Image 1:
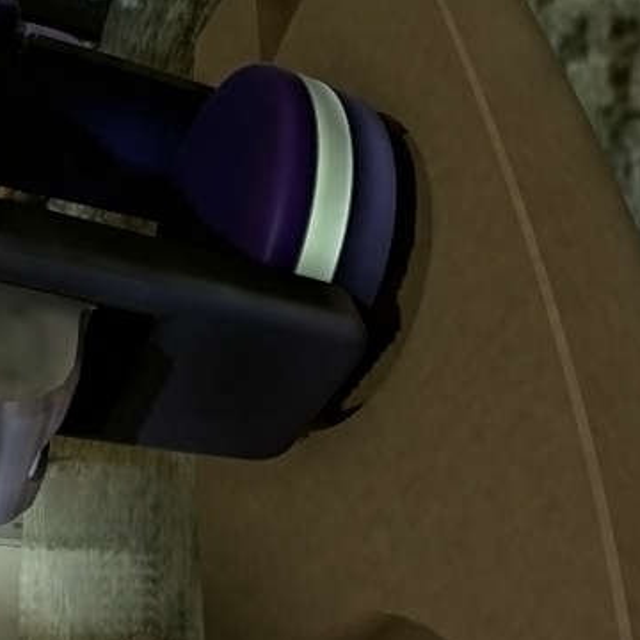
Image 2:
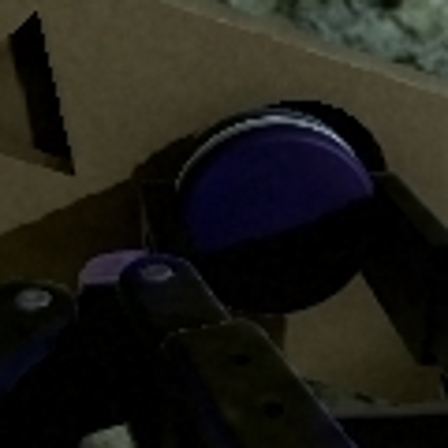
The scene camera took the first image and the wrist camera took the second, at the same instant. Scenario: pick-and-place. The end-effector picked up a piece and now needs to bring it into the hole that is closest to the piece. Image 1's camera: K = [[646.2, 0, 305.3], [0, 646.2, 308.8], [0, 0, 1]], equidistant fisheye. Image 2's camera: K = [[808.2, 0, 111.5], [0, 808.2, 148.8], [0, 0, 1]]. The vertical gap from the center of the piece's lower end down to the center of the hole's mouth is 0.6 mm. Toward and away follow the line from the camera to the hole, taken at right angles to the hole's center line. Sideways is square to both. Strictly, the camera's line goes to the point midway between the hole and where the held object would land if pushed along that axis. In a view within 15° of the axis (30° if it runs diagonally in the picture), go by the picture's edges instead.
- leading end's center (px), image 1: [301, 240]
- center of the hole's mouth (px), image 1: [320, 266]
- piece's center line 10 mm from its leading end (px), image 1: [232, 222]
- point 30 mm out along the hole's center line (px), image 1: [82, 208]
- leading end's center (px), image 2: [263, 199]
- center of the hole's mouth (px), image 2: [291, 194]
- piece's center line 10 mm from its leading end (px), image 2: [273, 219]
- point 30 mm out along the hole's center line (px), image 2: [331, 262]
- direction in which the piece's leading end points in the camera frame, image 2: [-0.02, -0.34, 0.94]
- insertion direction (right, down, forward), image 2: [-0.02, -0.34, 0.94]
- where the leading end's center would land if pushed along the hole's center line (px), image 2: [262, 198]
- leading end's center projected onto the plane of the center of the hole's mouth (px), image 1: [305, 241]
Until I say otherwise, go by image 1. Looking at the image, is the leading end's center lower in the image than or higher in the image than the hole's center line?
higher
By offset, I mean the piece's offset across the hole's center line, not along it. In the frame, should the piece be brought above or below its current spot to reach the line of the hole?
Below
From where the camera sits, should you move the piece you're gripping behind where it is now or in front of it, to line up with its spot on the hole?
In front
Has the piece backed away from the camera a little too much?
Yes
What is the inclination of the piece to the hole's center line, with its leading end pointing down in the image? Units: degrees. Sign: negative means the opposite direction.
0
